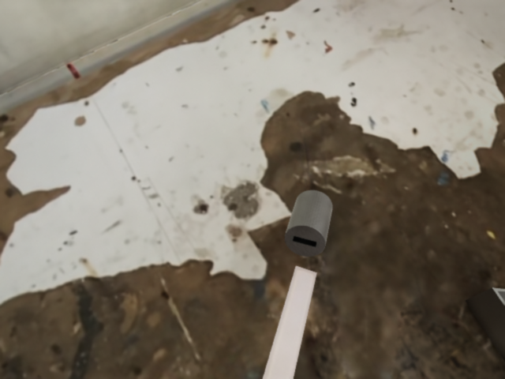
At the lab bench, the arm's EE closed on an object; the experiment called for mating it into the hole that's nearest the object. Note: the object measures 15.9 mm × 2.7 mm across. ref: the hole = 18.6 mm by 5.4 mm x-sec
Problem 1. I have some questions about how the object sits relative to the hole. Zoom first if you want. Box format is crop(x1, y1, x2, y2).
crop(270, 220, 410, 360)
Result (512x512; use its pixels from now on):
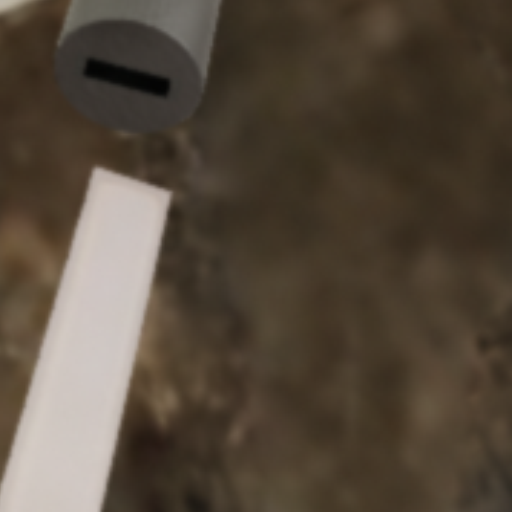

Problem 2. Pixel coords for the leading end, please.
(131, 183)

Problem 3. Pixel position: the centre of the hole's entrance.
(126, 77)

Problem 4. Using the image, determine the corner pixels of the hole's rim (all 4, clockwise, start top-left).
(87, 57), (171, 79), (166, 97), (83, 75)

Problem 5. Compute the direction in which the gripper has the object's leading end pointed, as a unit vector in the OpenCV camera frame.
[0.28, -0.50, 0.82]

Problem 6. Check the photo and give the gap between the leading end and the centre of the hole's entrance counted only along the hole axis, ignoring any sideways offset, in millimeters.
28.3 mm

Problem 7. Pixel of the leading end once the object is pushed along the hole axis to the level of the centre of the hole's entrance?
(152, 90)

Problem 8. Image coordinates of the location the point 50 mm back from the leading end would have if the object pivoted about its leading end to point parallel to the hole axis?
(84, 390)

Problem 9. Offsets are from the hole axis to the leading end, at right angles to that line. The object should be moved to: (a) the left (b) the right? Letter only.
a

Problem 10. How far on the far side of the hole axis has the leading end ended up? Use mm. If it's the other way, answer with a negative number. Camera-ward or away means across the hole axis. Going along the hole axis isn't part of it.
1.6

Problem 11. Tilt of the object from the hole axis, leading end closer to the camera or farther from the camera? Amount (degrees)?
farther, 4°

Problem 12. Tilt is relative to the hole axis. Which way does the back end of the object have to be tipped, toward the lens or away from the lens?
Away from the lens

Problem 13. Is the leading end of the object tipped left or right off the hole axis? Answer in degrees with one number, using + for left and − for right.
-1
